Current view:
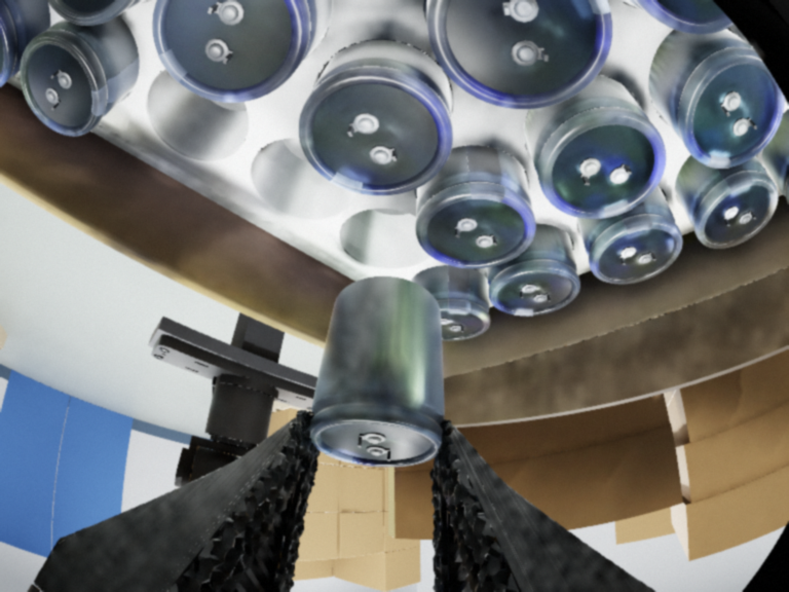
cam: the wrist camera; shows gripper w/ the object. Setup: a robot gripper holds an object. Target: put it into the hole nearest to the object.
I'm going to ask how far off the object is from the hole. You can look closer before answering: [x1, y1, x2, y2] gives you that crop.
[160, 130, 570, 540]
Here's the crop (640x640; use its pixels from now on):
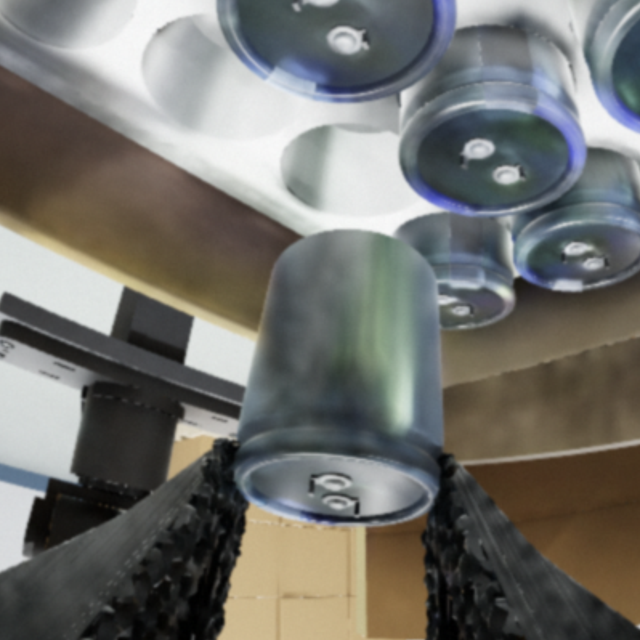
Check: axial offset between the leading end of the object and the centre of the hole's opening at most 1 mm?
No
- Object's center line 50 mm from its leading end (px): (335, 497)
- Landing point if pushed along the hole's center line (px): (365, 172)
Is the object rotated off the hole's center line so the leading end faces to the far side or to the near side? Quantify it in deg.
Far side, 15.3°
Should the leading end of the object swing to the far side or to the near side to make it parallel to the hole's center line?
Near side
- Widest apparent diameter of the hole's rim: 149 px
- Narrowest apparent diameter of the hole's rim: 92 px
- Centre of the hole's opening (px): (353, 175)
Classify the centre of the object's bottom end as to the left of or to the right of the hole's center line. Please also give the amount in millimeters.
Right, 3.2 mm
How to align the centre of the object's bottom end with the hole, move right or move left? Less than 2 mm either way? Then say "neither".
Left
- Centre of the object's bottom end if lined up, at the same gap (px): (339, 290)
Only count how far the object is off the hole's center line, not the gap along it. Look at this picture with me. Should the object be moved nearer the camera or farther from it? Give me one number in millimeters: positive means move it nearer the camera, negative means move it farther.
-2.0 mm
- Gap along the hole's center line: 33.9 mm
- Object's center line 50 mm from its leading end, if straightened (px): (331, 510)
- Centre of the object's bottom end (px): (353, 287)
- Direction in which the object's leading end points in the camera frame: [0.05, -0.71, 0.71]
